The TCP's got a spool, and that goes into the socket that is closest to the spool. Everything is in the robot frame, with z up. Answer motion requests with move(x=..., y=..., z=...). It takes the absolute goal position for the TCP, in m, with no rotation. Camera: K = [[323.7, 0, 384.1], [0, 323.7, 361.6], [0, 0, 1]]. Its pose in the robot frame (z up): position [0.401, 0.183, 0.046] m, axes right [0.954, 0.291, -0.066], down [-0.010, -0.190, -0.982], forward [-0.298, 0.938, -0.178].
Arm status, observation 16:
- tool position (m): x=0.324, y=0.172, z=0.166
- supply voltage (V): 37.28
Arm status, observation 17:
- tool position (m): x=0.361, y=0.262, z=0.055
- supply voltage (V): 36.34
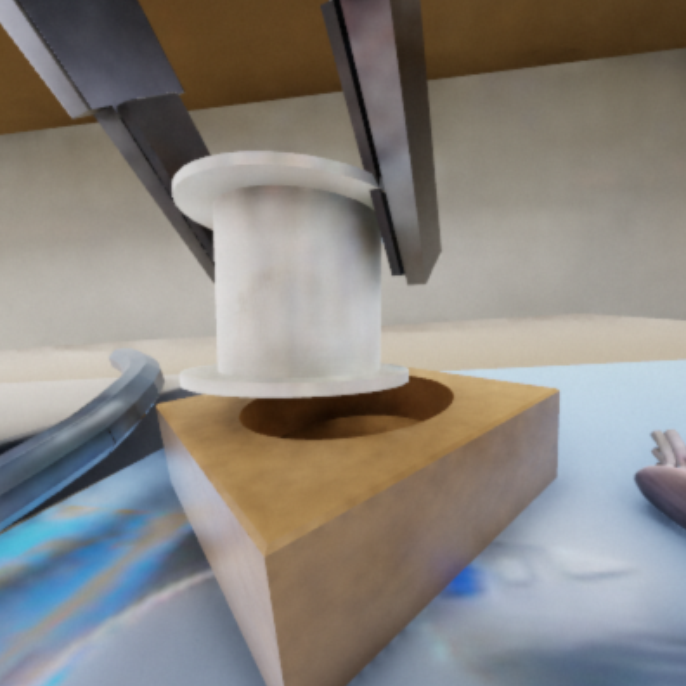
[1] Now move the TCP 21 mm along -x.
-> move(x=0.340, y=0.262, z=0.055)

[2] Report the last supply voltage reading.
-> 36.34 V
